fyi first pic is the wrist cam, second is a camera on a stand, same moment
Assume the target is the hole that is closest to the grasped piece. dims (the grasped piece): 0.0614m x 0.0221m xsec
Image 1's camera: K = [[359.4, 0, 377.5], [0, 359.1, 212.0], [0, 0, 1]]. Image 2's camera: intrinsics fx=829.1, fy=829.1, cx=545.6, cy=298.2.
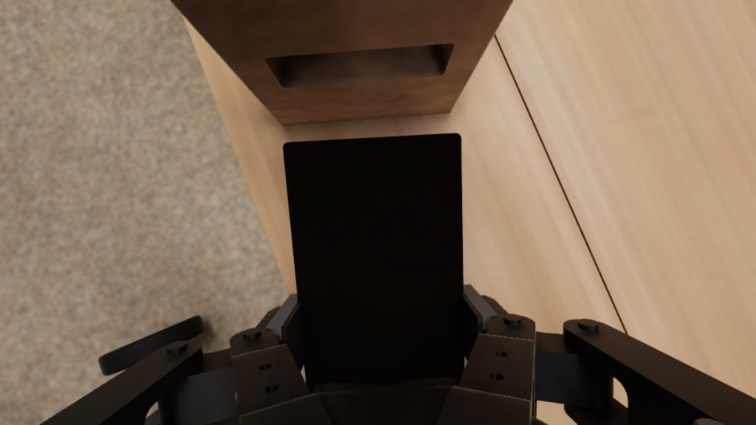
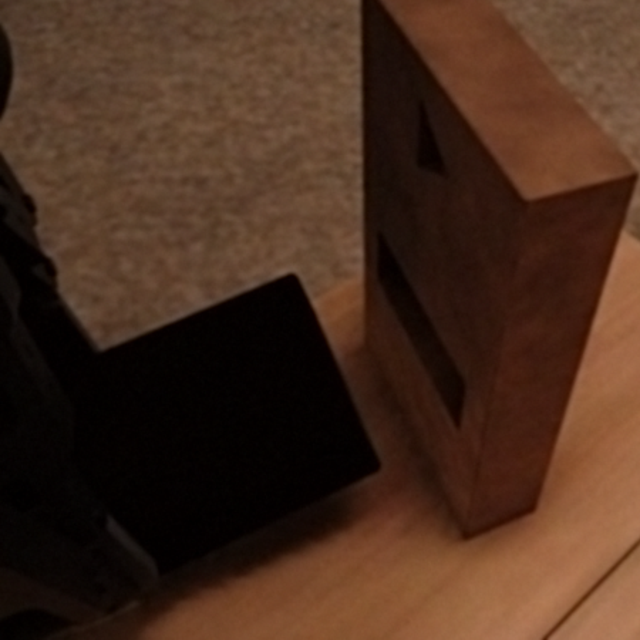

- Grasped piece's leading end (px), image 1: (371, 138)
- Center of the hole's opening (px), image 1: (361, 67)
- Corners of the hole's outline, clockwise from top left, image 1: (263, 58), (455, 43), (443, 75), (282, 87)
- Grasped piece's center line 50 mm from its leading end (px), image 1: (379, 268)
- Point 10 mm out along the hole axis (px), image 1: (363, 94)
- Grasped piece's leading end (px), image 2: (337, 366)
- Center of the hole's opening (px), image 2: (417, 326)
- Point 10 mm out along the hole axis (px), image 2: (384, 336)
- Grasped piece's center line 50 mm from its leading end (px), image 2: (163, 444)
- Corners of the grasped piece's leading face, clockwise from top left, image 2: (294, 268), (315, 311), (384, 471), (365, 435)
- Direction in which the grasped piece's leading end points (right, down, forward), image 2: [0.89, -0.40, 0.22]
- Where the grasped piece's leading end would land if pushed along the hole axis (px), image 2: (419, 341)
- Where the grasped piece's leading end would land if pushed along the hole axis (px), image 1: (366, 73)

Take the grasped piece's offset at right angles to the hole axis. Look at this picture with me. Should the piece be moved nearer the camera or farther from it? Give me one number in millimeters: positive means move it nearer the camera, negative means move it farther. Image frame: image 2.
+3 mm

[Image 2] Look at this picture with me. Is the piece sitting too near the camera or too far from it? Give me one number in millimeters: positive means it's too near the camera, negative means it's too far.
-3 mm

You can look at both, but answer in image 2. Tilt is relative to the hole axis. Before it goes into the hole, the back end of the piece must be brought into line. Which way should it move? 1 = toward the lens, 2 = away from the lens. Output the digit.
1

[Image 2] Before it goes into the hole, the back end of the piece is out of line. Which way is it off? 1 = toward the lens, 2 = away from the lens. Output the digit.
2

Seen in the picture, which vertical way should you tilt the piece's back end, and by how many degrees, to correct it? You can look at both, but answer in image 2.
Up, 7°

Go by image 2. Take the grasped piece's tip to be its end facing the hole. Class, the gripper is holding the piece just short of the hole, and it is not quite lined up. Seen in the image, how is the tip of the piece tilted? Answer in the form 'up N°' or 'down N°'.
up 7°

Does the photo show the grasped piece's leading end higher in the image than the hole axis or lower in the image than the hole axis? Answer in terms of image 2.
Lower

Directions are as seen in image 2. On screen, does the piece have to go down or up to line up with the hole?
Up
